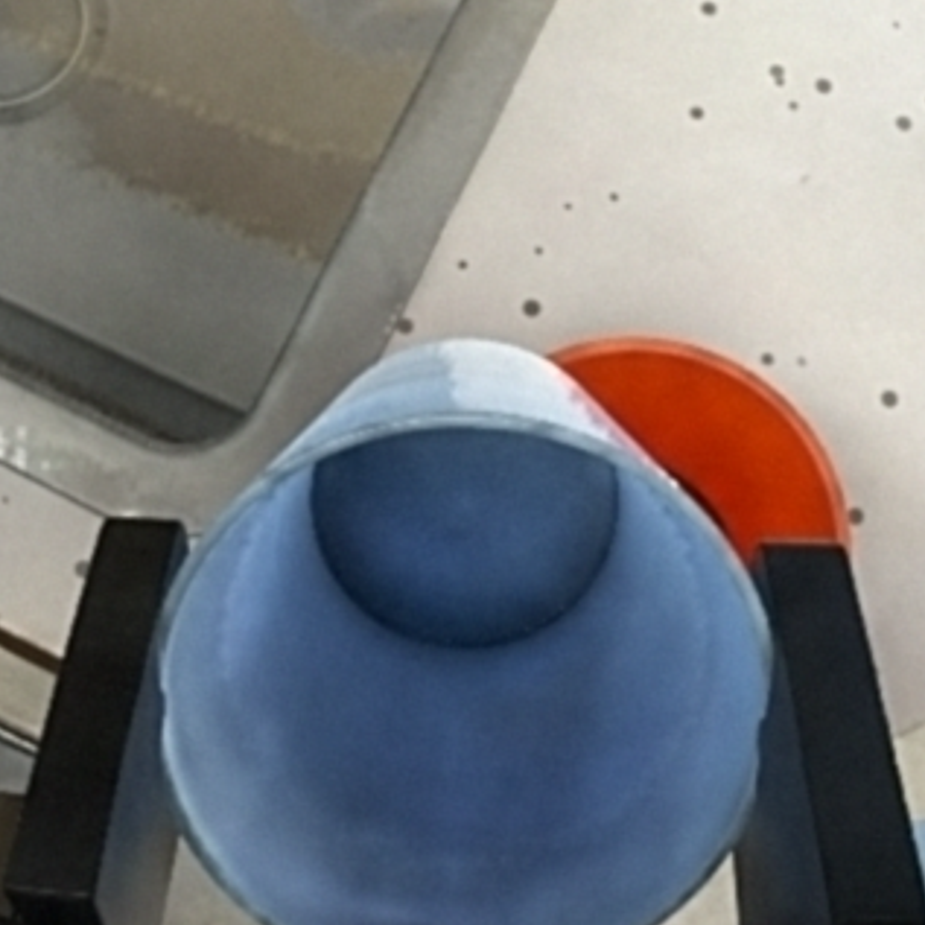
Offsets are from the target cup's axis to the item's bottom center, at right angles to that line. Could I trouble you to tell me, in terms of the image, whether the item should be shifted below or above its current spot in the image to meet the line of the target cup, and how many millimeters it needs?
Below, 3 mm

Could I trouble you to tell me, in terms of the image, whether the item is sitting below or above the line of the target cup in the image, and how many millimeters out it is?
Above, 3 mm

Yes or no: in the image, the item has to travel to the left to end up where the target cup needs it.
No

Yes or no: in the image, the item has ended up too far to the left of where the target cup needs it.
Yes

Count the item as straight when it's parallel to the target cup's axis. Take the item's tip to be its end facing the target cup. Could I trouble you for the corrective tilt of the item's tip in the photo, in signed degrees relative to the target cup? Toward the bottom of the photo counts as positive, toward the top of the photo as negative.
+25.1°

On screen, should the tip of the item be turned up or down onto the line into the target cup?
down
